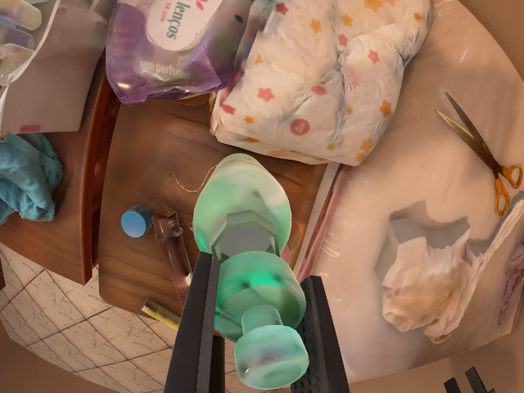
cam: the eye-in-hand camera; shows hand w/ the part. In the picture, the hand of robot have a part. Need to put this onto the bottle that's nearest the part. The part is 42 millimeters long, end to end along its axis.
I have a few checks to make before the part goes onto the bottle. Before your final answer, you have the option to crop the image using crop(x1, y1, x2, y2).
crop(90, 133, 350, 393)
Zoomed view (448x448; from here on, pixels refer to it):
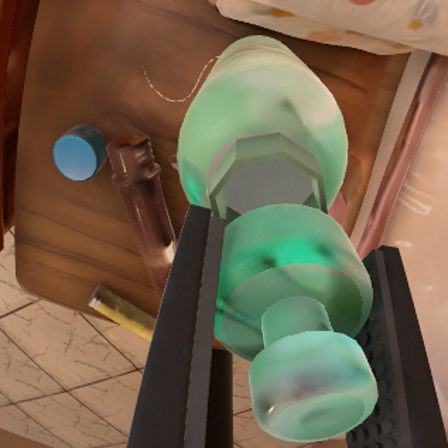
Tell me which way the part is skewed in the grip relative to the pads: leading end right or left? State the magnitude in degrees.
0°
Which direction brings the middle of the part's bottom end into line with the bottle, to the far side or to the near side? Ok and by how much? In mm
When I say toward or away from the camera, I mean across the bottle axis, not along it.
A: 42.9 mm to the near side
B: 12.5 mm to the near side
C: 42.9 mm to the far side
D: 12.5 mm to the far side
B
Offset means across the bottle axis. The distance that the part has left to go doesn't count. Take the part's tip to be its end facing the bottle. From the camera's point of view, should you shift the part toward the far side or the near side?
The near side
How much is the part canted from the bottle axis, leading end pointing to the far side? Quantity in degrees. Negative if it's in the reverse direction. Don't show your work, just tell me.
0
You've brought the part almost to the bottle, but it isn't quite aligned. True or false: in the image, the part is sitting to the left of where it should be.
False
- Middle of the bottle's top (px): [269, 207]
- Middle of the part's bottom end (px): [280, 266]
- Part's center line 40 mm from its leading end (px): [317, 408]
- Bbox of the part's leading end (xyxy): [207, 202, 351, 318]
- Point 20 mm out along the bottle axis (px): [275, 256]
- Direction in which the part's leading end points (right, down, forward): [-0.17, -0.24, 0.95]
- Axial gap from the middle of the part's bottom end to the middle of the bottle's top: 6.2 mm
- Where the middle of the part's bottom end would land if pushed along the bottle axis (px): [278, 251]
